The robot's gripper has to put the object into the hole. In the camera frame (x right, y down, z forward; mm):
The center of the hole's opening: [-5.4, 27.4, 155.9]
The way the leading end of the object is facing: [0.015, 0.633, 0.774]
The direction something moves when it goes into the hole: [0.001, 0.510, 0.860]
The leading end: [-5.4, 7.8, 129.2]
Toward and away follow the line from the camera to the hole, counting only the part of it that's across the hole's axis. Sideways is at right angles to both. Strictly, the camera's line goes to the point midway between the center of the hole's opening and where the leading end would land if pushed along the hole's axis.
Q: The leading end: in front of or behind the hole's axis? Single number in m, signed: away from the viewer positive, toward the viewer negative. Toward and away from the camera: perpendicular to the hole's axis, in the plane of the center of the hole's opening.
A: 0.0031

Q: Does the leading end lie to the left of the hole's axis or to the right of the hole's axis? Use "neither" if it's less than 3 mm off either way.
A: neither

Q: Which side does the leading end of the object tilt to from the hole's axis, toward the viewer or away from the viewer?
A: Toward
